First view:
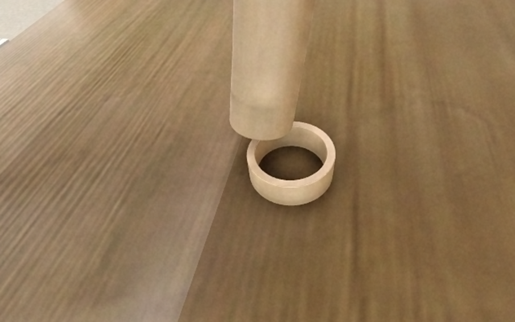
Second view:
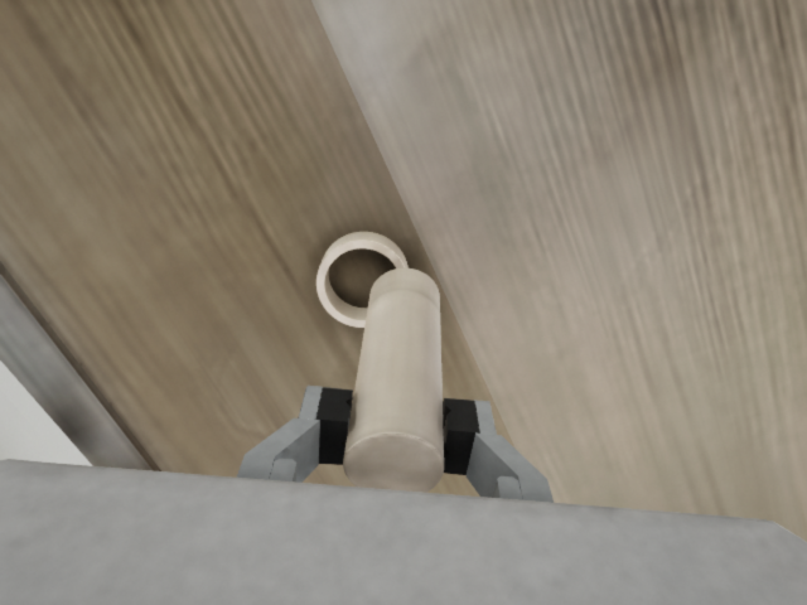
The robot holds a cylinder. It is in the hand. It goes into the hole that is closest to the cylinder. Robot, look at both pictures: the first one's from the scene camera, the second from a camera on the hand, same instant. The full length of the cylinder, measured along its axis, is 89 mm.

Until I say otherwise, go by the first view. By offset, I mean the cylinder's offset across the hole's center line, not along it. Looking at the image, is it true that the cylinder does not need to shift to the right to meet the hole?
No

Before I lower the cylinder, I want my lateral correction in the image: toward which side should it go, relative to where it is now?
The right.

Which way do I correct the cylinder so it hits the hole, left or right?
right

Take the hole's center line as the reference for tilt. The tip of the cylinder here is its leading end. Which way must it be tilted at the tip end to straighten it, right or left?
right

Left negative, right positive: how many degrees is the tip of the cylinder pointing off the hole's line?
-9°

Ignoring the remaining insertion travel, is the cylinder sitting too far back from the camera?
Yes.

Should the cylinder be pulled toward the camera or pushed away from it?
pulled

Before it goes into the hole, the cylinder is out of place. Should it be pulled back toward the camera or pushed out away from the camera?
Pulled back

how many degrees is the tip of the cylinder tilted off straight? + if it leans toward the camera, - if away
+9°

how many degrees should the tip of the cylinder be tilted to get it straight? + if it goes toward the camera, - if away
-9°
